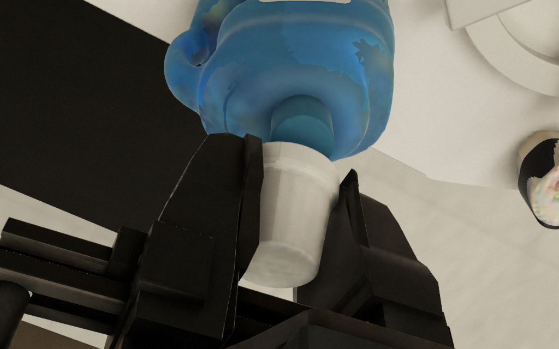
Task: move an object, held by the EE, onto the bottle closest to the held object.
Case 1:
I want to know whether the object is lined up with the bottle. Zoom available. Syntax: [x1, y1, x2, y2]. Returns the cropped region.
[160, 60, 390, 290]
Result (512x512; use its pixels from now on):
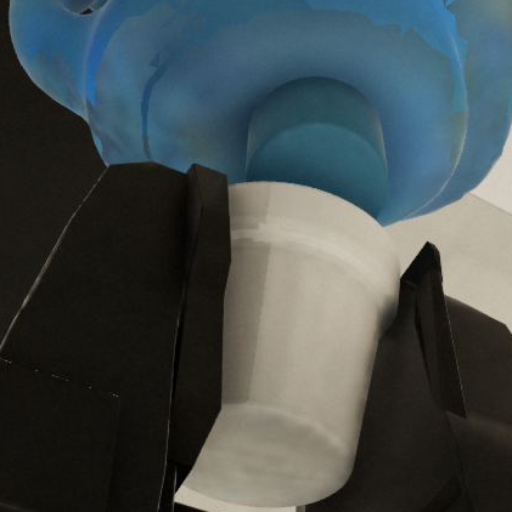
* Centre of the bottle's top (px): (316, 188)
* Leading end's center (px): (280, 259)
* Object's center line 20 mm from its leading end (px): (255, 424)
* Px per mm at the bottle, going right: 9.4
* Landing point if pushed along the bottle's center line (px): (280, 222)
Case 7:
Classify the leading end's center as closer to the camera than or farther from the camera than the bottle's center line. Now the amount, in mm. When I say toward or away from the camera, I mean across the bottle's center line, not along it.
Farther, 4.0 mm
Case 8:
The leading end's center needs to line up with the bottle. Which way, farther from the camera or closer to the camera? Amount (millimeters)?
Closer, 4.0 mm
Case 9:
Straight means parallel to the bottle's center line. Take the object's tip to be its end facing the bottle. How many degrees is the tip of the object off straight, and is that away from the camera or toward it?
20.1°, toward the camera
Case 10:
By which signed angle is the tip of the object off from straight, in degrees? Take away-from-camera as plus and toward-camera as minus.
-20.1°
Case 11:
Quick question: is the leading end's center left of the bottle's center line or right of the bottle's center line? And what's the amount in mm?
Left, 4.0 mm
